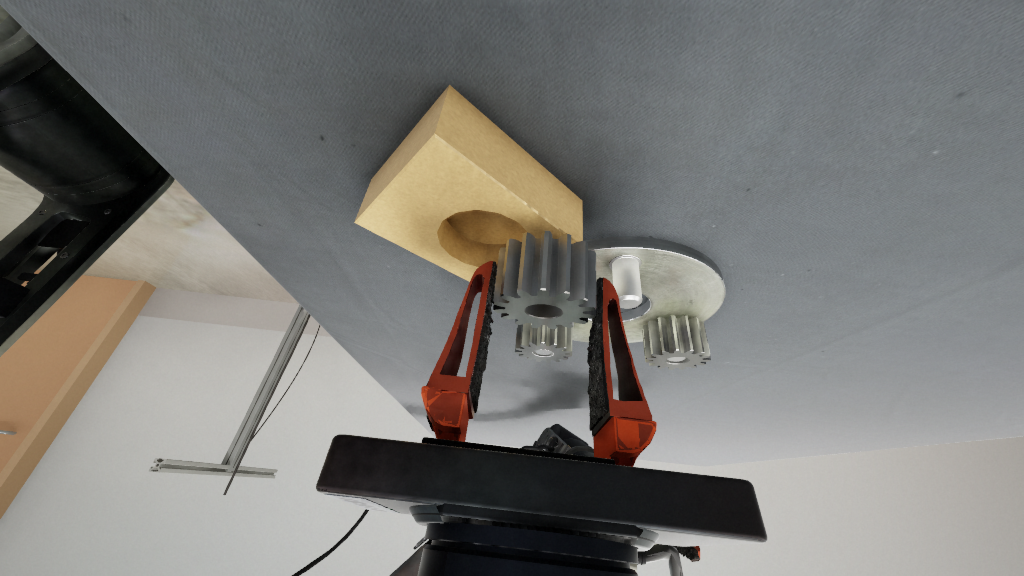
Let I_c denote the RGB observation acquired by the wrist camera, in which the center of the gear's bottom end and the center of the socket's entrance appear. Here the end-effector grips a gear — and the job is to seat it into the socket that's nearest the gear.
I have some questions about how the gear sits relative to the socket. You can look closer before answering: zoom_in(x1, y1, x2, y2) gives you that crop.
zoom_in(380, 120, 720, 460)
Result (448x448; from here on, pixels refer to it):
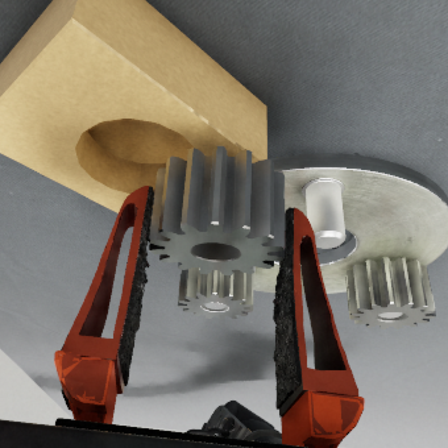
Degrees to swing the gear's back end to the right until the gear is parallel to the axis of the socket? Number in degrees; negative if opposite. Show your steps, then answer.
Leading end at (219, 182)
20 mm back along its center line: (216, 237)
If it were straight, that would be at (217, 235)
The difference has a component of 0.1 px to the left
At about 3.2 px/mm, that's 0.1 / 3.2 = 0.0 mm
Its back end leans asin(0.0 / 20) = 0° that way
Final answer: 0
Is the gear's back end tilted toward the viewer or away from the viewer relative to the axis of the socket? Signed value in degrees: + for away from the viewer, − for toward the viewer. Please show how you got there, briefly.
If it were straight, the gear would be seen about 55° from end-on
It's seen about 60° from end-on
Its back end leans 60 - 55 = 5° away from the viewer, so its leading end points toward the viewer
Final answer: 5
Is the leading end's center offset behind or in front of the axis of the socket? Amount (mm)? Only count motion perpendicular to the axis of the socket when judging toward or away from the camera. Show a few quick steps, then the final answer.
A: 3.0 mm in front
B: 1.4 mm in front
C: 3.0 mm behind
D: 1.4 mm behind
Leading end at (219, 182), socket at (138, 161)
Gap along the axis ≈ 7.0 mm
Pushed straight in, it lands at (220, 165)
Its miss has a component of 5.3 px toward the viewer
Scale that way ≈ 1.76 px/mm
Offset = 5.3 / 1.76 = 3.0 mm
Final answer: A
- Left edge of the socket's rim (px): (75, 155)
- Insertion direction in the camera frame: [0.09, -0.87, 0.49]
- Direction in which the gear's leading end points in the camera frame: [0.09, -0.90, 0.43]
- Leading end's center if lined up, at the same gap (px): (135, 178)
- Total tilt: 4 deg
